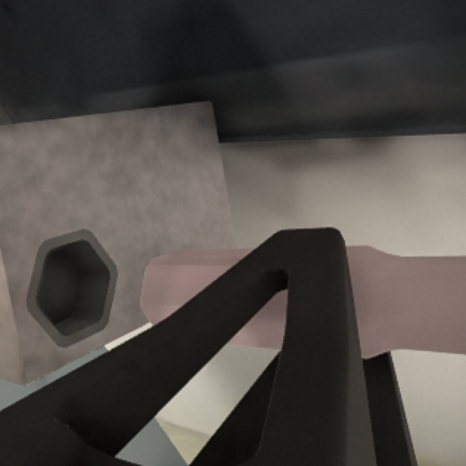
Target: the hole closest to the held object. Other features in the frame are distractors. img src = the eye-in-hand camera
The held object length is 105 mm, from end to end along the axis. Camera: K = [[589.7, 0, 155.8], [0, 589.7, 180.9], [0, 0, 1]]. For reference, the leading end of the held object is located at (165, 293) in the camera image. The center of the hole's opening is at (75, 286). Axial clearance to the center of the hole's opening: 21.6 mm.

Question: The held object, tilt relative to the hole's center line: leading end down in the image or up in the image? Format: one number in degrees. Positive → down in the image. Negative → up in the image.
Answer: 1
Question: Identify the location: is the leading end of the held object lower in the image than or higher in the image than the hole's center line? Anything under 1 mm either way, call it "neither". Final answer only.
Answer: neither
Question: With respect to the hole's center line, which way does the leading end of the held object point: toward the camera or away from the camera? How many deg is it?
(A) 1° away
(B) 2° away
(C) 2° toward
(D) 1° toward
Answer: C
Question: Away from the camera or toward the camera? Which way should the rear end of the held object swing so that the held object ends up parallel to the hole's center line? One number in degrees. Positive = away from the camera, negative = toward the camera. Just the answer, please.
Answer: -2
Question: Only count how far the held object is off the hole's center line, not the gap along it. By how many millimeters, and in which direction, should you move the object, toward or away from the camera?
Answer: 13 mm toward the camera
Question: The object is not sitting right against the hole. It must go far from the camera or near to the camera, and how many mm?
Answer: Near to the camera, by 13 mm.
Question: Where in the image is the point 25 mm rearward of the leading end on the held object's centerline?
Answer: (246, 296)
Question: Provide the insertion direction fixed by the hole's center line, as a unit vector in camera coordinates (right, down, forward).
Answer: [-0.72, 0.08, 0.69]
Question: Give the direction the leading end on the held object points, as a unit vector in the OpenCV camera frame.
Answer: [-0.74, 0.10, 0.66]
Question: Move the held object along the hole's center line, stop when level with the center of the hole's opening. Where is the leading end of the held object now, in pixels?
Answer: (110, 289)
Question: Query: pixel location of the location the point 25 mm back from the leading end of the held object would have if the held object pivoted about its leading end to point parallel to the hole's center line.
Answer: (245, 297)
